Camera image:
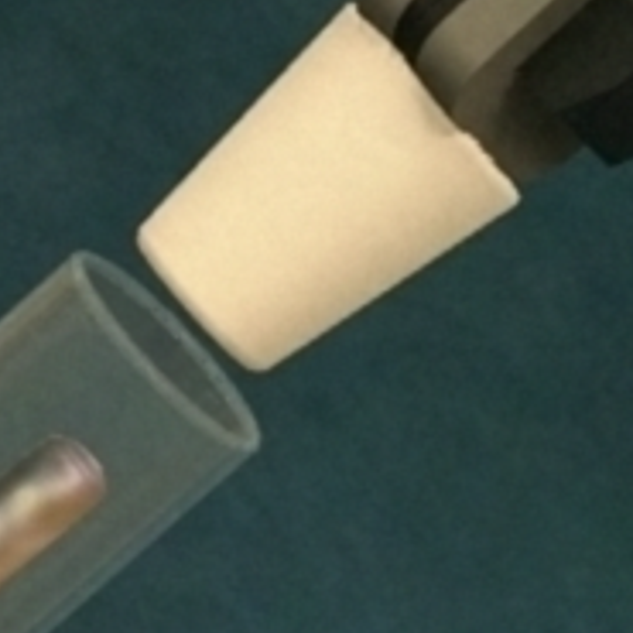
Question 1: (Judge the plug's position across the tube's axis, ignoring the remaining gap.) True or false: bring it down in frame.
True
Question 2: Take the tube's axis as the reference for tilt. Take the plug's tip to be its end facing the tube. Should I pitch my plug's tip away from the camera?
Yes.
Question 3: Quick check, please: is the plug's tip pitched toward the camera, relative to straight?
Yes
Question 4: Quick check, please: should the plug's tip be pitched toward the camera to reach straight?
No
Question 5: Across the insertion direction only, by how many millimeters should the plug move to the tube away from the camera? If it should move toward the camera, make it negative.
-6 mm
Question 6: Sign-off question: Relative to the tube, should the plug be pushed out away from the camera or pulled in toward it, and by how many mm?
In toward the camera, 6 mm
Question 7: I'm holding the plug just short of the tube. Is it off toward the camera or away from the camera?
It's off away from the camera.
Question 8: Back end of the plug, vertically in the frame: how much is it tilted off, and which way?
2°, down
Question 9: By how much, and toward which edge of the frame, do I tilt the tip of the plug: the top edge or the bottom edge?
2° toward the bottom edge
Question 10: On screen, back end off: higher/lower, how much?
Lower, 2°
